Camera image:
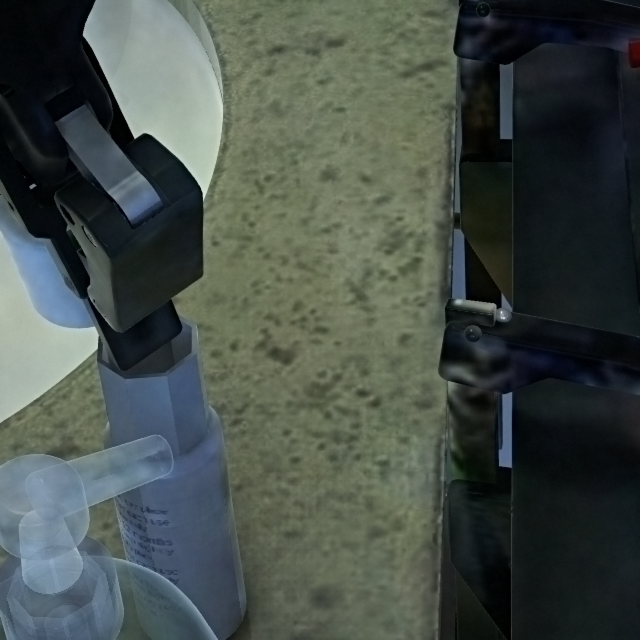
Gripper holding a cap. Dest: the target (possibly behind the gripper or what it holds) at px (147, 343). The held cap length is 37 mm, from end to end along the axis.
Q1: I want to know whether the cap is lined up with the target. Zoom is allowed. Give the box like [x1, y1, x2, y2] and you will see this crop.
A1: [0, 160, 360, 520]
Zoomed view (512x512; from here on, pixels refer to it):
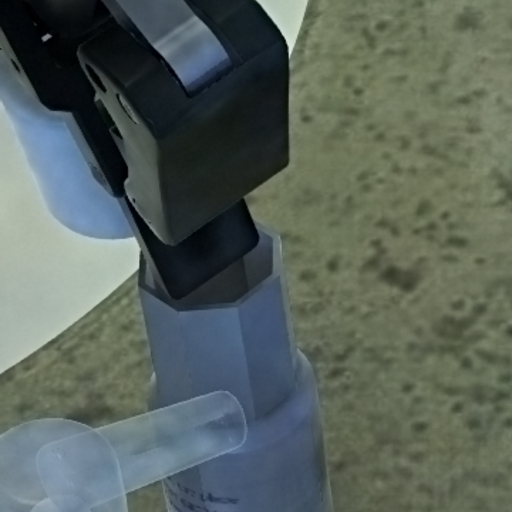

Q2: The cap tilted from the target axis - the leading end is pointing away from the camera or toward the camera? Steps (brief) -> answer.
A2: If it were straight, the cap would be seen about 50° from end-on
It's seen about 43° from end-on
Its top leans 50 - 43 = 7° toward the camera, so its leading end points away from the camera
=> Away

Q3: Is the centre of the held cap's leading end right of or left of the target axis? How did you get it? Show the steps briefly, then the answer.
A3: Leading end at [127, 174], target at [209, 260]
Gap along the axis ≈ 15.7 mm
Pushed straight on, it lands at [138, 232]
Its miss has a component of 64.7 px left
Scale that way ≈ 5.04 px/mm
Offset = 64.7 / 5.04 = 12.8 mm
=> Left

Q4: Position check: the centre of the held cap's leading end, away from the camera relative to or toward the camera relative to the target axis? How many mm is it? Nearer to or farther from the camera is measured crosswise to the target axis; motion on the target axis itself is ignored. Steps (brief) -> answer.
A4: Leading end at [127, 174], target at [209, 260]
Gap along the axis ≈ 15.7 mm
Pushed straight on, it lands at [138, 232]
Its miss has a component of 39.7 px away from the camera
Scale that way ≈ 3.36 px/mm
Offset = 39.7 / 3.36 = 11.8 mm
=> Away, 11.8 mm

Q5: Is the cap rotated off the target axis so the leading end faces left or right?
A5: Right

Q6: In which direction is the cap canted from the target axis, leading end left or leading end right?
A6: Right

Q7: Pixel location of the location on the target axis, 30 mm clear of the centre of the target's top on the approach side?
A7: [189, 145]

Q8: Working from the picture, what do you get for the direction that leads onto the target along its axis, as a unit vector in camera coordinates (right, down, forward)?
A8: [0.06, 0.74, 0.67]

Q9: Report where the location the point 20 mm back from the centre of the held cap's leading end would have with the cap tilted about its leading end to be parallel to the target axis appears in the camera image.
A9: [112, 96]
